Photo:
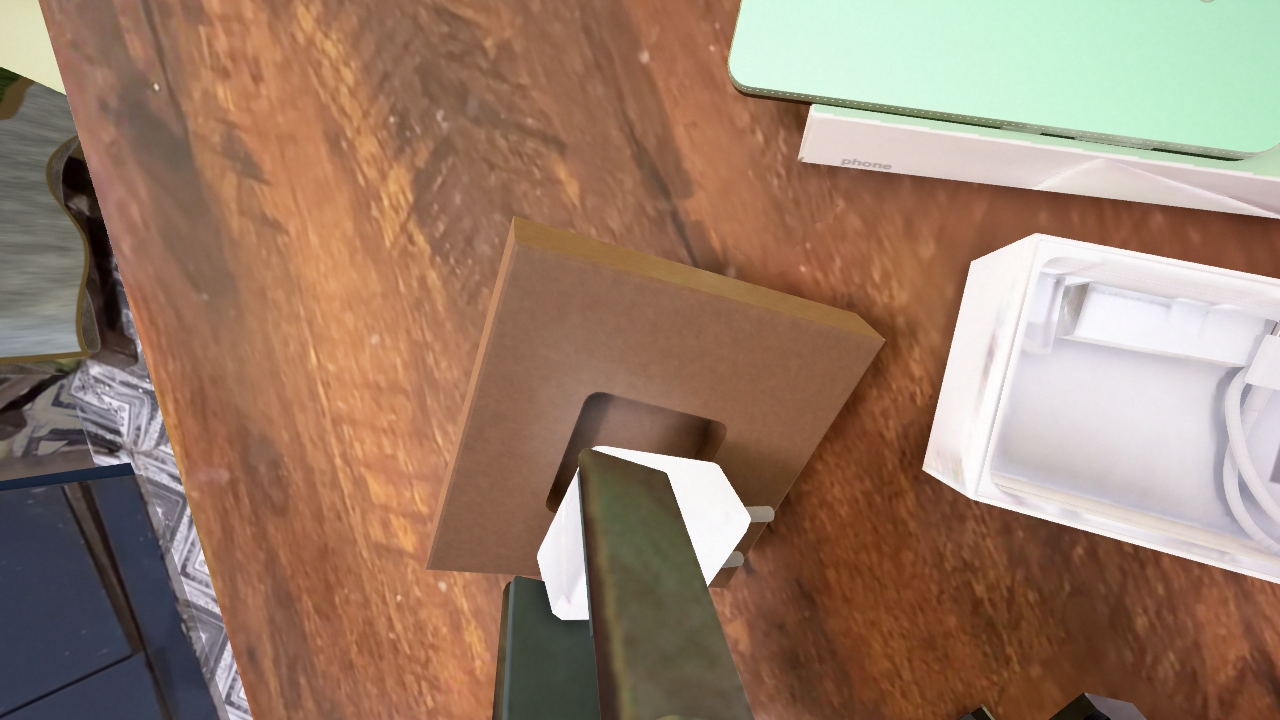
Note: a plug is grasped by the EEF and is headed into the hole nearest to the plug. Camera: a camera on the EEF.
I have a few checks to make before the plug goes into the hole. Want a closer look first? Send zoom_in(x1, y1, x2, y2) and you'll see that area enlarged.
zoom_in(440, 270, 790, 620)
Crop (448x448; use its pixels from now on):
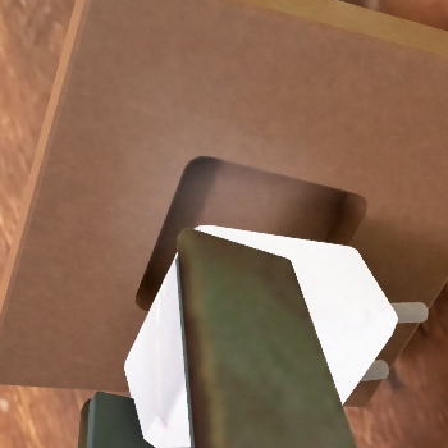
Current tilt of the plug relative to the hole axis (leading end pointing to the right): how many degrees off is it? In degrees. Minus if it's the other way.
-7
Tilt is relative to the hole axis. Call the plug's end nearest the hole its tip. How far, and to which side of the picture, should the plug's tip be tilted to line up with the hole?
7° to the right
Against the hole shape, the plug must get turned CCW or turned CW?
CCW
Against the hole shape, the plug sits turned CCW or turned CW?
CW
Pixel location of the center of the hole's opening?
(251, 254)
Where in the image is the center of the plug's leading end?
(240, 304)
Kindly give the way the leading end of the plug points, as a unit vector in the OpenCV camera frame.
[-0.32, -0.57, 0.75]
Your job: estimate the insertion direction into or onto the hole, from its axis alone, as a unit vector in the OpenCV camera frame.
[-0.20, -0.53, 0.82]
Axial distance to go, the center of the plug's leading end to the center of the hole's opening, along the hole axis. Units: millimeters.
14.3 mm
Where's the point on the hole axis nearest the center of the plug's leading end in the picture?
(263, 298)
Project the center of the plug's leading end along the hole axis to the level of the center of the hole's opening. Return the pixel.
(229, 259)
